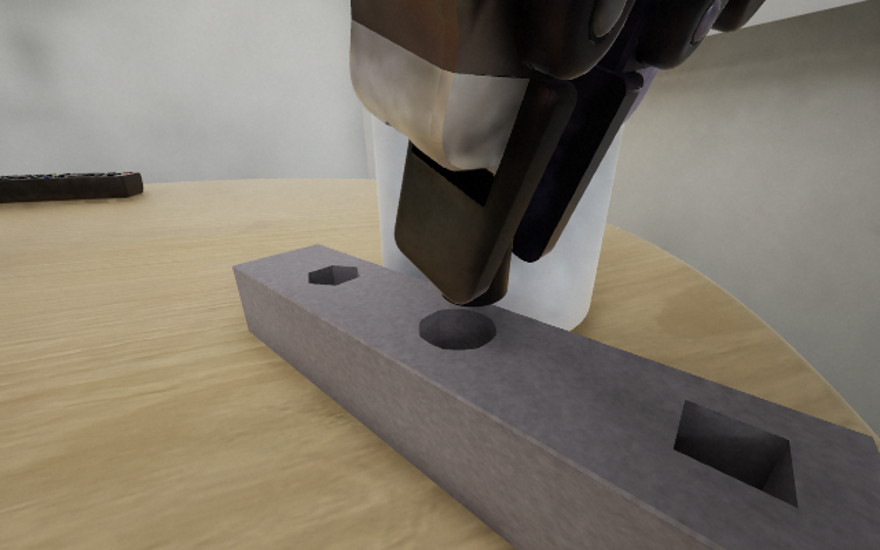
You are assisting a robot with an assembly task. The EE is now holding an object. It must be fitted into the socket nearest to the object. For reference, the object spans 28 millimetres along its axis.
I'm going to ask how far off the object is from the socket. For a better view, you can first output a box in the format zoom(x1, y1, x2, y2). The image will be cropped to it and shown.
zoom(410, 240, 590, 420)
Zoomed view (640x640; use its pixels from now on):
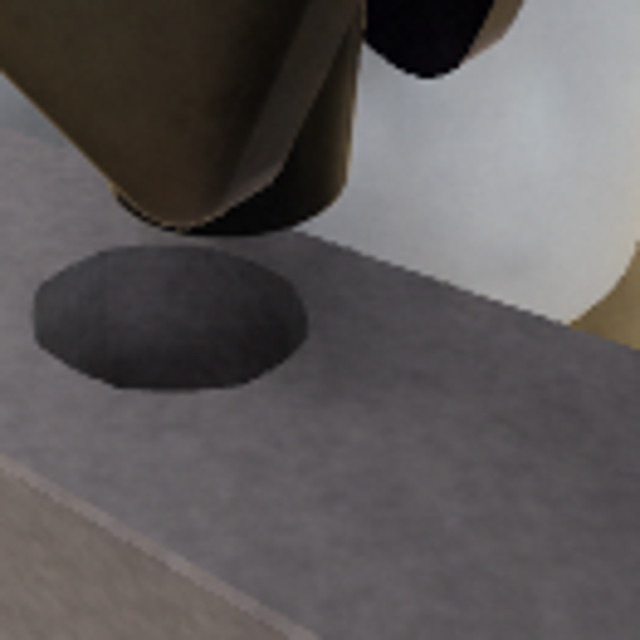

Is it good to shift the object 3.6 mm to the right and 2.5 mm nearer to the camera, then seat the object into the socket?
Not yet. That move goes the wrong way. Swing the object's tail end 3.8 degrees to the right and 5.8 degrees further from the camera, pivoting on its bottom. Move the object 3.6 mm to the left and 2.5 mm nearer to the camera. Then guide it straight in.
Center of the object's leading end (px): (226, 174)
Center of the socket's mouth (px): (168, 310)
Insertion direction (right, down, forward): [0.00, 0.92, 0.38]
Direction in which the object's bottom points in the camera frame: [0.08, 0.88, 0.47]
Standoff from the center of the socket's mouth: 8.8 mm
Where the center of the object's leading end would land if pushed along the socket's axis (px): (222, 292)
